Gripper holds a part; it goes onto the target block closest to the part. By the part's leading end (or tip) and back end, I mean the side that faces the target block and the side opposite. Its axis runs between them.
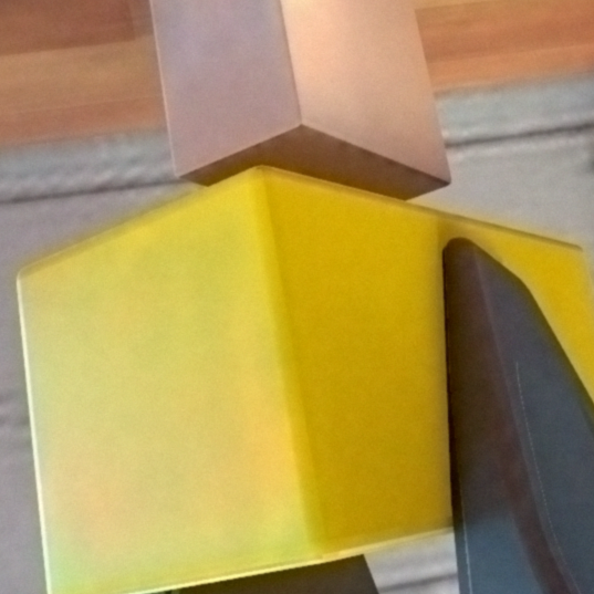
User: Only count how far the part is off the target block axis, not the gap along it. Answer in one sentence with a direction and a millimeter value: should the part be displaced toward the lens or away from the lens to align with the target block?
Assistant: It should be displaced 1.5 mm toward the lens.
